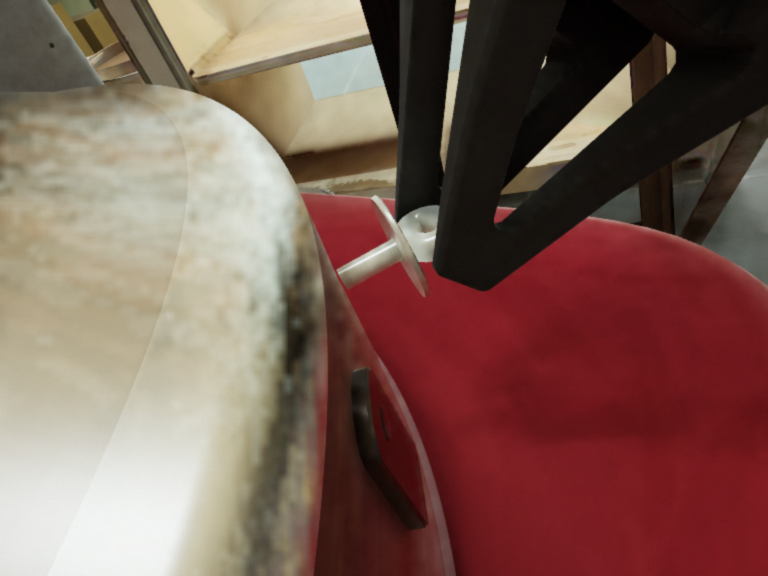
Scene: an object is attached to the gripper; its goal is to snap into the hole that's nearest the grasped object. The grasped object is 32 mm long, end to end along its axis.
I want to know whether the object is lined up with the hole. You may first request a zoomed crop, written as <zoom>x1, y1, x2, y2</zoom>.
<zoom>290, 170, 470, 350</zoom>
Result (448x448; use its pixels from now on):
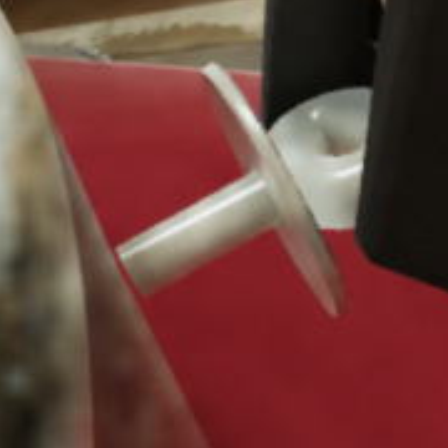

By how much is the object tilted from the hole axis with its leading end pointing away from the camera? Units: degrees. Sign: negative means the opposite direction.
2.9

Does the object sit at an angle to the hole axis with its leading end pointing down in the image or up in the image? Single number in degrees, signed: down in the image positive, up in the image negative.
4.5

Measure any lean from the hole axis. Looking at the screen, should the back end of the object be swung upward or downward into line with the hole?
downward

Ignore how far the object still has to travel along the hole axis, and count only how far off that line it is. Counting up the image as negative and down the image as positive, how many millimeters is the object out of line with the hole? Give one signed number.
-3 mm

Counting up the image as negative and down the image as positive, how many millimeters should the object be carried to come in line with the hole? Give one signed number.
+3 mm
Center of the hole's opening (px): (135, 310)
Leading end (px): (129, 273)
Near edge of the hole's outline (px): (135, 311)
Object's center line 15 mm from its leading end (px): (266, 197)
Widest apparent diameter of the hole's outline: 67 px
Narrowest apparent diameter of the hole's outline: 1 px
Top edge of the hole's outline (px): (121, 280)
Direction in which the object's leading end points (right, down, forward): [-0.87, 0.48, -0.02]

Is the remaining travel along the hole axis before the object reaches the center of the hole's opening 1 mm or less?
Yes
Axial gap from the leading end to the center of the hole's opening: 1 mm
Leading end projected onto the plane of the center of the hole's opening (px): (120, 277)
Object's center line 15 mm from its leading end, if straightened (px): (271, 209)
